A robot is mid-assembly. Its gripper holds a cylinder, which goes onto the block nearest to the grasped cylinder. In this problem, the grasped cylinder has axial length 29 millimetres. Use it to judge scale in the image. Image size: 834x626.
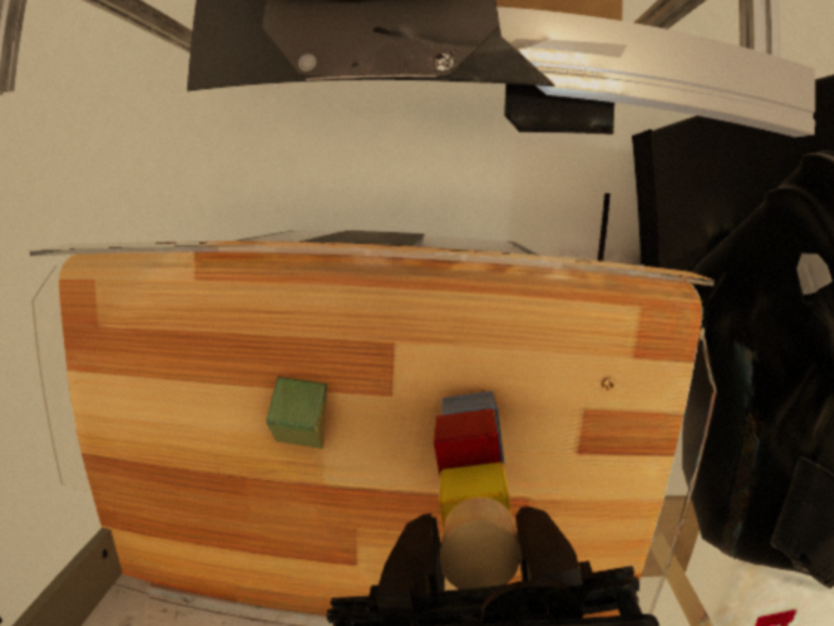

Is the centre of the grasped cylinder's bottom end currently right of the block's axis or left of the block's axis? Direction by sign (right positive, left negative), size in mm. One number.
0.5

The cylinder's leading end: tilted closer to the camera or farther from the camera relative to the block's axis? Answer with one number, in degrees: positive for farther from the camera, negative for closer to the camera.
14

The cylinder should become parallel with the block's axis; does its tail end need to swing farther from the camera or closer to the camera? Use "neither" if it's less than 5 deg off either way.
Farther

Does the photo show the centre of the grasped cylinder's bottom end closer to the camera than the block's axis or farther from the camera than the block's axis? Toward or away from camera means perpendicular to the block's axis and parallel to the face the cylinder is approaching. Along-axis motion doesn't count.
Closer

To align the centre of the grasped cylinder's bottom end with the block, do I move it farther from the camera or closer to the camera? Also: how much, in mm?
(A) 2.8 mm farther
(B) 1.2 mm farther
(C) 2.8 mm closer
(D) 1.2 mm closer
A

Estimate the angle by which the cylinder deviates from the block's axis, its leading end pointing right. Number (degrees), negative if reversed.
2

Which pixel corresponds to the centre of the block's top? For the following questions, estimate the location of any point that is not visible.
(478, 527)

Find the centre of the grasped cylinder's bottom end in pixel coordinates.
(479, 530)

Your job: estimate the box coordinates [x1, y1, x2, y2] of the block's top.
[438, 493, 515, 558]

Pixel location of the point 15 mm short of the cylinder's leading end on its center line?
(479, 544)

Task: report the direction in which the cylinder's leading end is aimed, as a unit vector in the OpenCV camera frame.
[0.06, -0.06, 1.00]

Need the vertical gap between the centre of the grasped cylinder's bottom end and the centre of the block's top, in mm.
6.9

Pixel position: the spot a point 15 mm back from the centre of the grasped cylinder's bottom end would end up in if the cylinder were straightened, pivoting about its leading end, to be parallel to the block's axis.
(481, 552)

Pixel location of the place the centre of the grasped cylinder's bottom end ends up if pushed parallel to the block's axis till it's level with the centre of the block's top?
(479, 521)
